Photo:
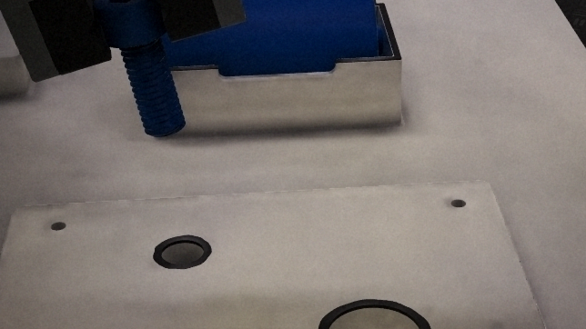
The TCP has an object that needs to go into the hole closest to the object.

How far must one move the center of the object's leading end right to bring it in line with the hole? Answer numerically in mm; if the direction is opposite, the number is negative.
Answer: 1
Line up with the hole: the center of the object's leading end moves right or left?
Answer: right
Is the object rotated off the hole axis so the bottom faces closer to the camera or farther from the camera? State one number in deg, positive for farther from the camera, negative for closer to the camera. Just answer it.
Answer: -3
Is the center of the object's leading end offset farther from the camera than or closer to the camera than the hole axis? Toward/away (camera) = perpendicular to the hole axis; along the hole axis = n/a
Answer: closer
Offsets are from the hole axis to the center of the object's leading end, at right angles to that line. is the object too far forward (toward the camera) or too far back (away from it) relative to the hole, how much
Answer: too far forward, 9 mm
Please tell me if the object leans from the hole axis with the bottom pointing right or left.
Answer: right
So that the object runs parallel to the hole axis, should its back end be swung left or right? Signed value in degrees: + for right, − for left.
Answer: 10
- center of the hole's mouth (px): [182, 251]
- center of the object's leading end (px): [165, 127]
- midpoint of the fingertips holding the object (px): [141, 41]
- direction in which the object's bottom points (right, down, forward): [0.20, 0.87, 0.46]
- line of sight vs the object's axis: 65°
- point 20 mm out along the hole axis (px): [175, 171]
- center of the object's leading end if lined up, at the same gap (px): [169, 107]
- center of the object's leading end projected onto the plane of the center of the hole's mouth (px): [179, 275]
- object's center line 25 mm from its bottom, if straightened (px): [154, 8]
